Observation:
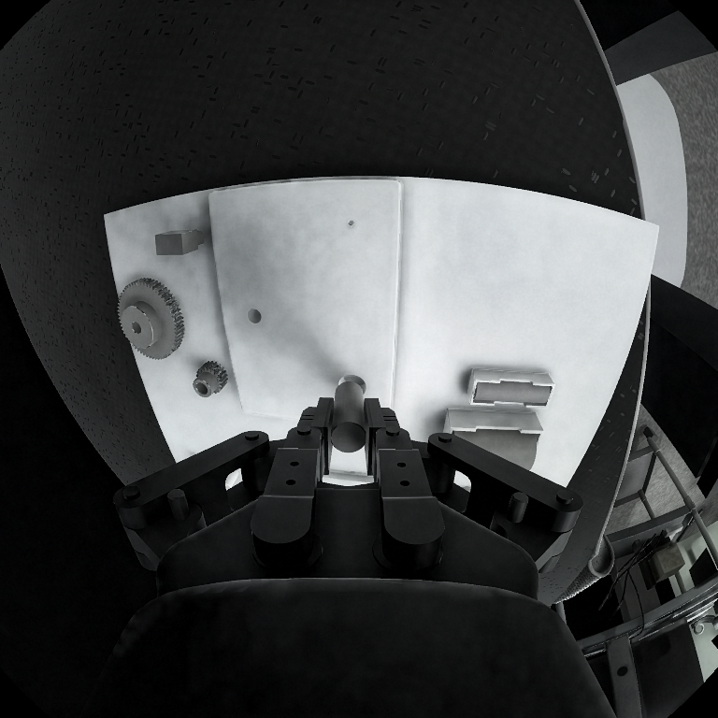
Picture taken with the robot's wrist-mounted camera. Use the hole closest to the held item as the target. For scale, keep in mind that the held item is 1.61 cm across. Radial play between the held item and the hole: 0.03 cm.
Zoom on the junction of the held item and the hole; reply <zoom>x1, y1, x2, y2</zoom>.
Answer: <zoom>260, 350, 420, 510</zoom>
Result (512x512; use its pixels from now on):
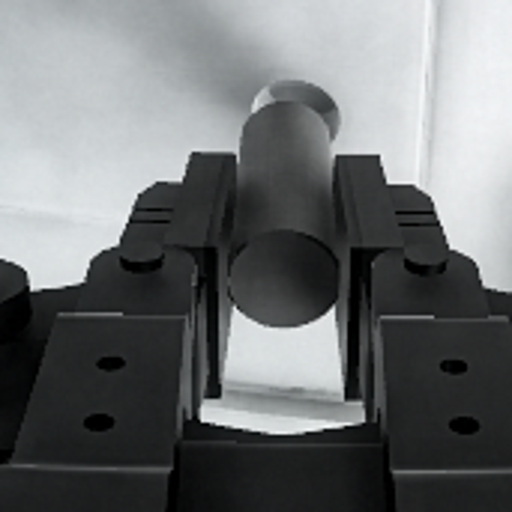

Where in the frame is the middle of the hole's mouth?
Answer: x=295, y=117

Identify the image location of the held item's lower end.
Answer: x=285, y=141

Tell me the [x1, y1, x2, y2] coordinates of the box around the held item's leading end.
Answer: [240, 99, 330, 181]

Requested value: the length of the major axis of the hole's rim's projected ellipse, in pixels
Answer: 88 px

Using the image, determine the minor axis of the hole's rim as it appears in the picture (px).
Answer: 72 px

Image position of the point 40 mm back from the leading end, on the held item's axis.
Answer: x=284, y=249

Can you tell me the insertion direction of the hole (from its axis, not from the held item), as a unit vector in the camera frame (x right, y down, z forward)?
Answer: [0.14, -0.47, 0.87]

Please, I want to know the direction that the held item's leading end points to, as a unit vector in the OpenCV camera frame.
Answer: [-0.02, -0.30, 0.95]

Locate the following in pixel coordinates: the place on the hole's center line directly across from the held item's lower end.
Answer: x=285, y=153

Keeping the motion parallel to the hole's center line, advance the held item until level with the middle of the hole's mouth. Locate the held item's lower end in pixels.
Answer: x=296, y=105

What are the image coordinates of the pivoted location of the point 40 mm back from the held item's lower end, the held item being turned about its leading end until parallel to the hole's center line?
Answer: x=240, y=290

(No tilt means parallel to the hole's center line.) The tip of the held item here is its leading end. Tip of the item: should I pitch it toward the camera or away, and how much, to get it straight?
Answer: Toward, 13.4°

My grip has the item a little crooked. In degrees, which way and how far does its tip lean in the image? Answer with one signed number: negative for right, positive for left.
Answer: 6.2°

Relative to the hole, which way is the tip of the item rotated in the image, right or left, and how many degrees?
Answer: Left, 6.2 degrees

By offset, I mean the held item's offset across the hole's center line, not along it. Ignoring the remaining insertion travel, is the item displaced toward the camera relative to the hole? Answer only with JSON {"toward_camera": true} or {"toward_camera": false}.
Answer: {"toward_camera": true}

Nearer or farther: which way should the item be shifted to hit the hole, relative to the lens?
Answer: Farther
